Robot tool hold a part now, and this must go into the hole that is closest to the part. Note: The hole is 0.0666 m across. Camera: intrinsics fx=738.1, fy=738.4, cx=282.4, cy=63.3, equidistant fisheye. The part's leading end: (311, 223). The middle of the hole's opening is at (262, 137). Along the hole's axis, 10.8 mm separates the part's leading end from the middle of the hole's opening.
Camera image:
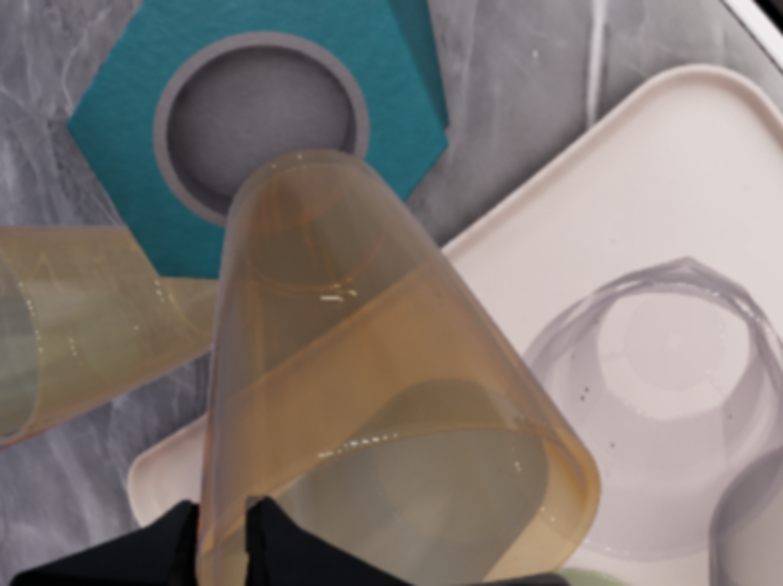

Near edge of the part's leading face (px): (294, 149)
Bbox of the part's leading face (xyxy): [227, 147, 393, 292]
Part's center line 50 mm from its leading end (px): (336, 307)
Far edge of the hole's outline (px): (281, 219)
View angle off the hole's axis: 23 deg
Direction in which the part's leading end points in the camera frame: [-0.11, -0.30, 0.95]
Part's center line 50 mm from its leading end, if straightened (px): (333, 304)
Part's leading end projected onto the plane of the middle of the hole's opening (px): (307, 209)

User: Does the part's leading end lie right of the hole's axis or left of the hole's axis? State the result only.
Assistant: Right

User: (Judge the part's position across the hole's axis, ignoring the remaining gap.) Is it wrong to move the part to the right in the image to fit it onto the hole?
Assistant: Yes

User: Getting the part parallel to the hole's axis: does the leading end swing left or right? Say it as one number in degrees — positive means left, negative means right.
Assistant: -1

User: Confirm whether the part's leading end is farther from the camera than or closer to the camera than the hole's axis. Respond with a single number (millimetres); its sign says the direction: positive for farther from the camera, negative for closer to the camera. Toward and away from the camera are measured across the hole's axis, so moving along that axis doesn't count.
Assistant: 31.9

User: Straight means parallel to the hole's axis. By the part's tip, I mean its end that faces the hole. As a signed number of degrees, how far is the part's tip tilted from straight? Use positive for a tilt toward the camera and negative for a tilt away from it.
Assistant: +2°

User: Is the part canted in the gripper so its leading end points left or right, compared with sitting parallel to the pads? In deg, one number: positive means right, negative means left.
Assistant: -3
